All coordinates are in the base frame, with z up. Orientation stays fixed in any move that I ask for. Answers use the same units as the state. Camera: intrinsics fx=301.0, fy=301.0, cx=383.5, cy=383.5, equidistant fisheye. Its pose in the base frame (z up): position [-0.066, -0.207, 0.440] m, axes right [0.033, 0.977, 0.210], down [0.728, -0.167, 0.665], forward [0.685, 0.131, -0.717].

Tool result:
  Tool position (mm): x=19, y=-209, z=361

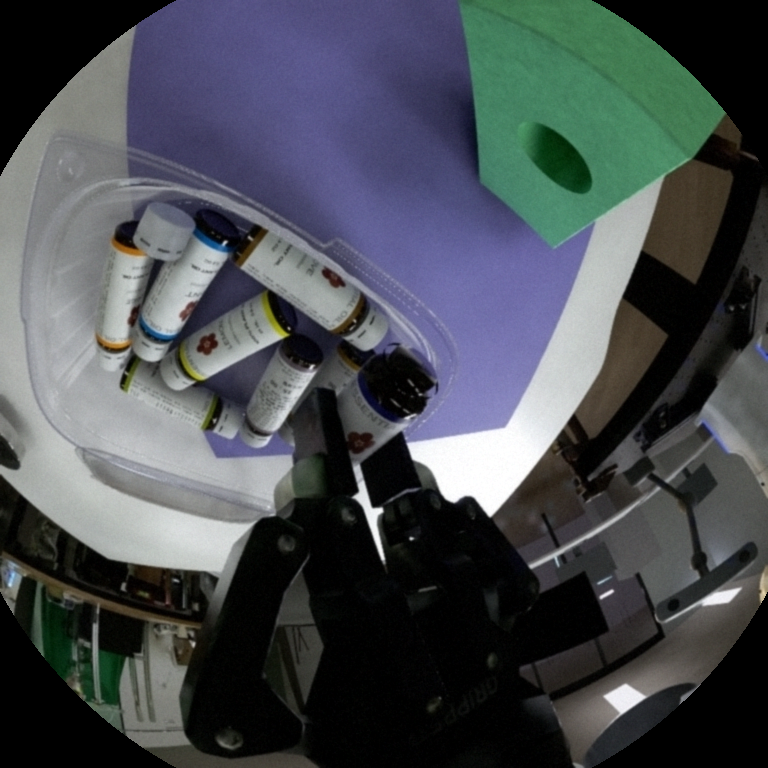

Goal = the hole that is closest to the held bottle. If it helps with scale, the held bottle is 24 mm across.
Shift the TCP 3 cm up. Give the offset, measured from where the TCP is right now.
x=0, y=0, z=30
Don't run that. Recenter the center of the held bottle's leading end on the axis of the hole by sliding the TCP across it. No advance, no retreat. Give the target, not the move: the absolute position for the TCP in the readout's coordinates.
x=10, y=-219, z=357
